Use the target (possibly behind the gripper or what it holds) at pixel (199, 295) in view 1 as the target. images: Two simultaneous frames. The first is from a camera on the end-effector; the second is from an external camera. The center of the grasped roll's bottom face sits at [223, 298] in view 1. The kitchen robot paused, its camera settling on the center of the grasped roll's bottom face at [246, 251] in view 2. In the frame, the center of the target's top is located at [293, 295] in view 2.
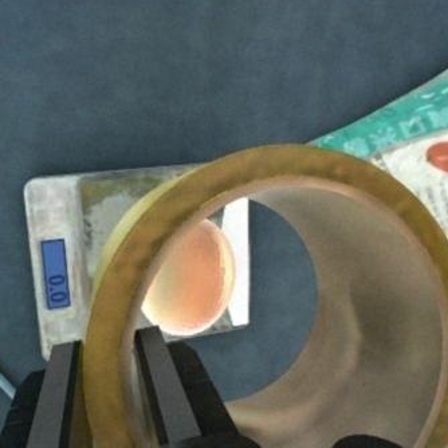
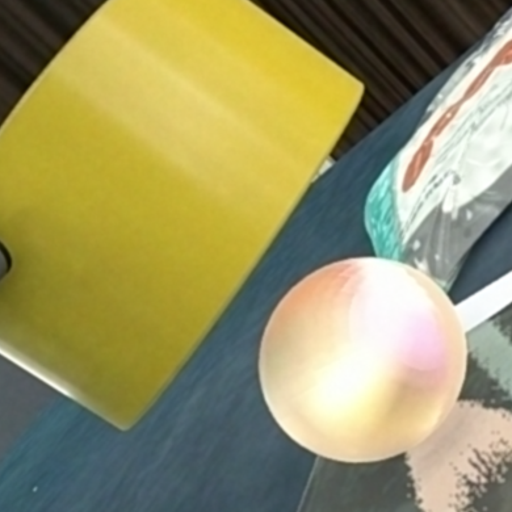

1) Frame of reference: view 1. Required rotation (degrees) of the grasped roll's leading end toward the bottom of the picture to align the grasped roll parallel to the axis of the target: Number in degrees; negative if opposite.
-9
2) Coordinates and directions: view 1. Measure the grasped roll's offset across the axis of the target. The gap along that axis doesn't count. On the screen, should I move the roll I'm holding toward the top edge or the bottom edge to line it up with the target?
bottom
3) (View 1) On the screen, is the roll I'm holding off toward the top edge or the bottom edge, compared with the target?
top
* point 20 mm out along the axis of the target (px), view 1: [215, 317]
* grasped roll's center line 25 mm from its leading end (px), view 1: [251, 318]
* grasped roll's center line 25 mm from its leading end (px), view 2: [162, 194]
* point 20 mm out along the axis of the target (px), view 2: [233, 241]
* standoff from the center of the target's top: 14.9 mm
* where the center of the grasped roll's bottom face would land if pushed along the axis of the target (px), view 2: [288, 289]
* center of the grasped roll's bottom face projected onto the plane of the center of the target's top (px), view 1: [211, 284]
